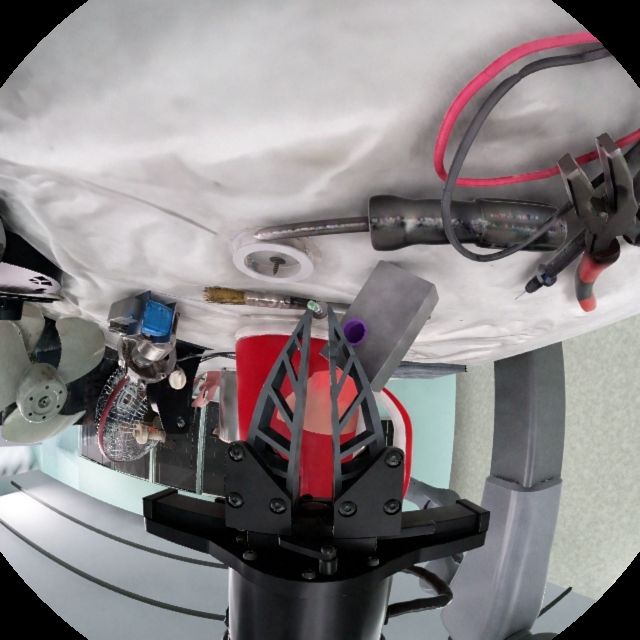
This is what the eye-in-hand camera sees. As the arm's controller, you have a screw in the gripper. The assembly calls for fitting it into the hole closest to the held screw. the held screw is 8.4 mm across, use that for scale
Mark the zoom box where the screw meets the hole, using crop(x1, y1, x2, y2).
crop(290, 260, 390, 360)
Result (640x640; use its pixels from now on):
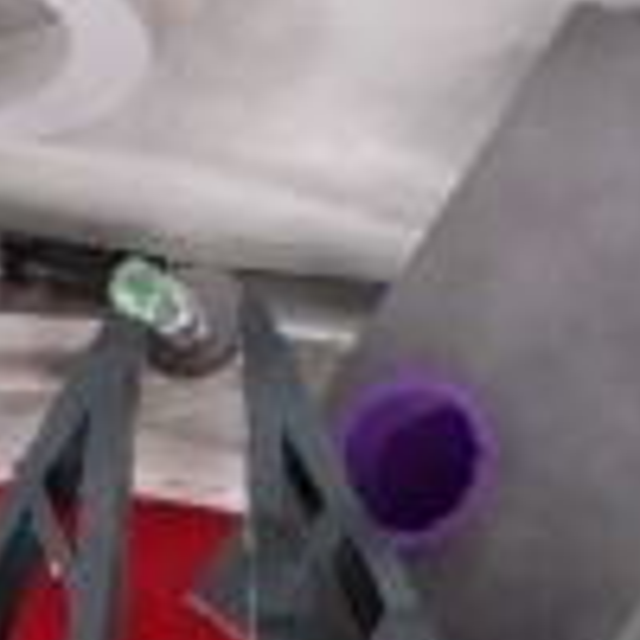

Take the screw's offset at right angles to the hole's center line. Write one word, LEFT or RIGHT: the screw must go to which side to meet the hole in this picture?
RIGHT

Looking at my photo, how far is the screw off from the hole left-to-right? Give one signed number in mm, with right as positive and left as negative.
-4.3 mm

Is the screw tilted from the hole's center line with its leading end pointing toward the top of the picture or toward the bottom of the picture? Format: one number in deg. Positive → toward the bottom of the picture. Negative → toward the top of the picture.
2
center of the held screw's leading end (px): [207, 332]
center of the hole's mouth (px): [409, 459]
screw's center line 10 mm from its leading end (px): [124, 278]
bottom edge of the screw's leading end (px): [206, 386]
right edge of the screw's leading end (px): [258, 320]
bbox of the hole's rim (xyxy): [343, 389, 477, 531]
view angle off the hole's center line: 27°
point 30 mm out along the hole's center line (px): [227, 341]
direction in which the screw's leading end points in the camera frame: [0.54, 0.32, 0.78]
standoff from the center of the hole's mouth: 24.8 mm
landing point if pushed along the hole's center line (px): [358, 429]
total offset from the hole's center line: 5.4 mm
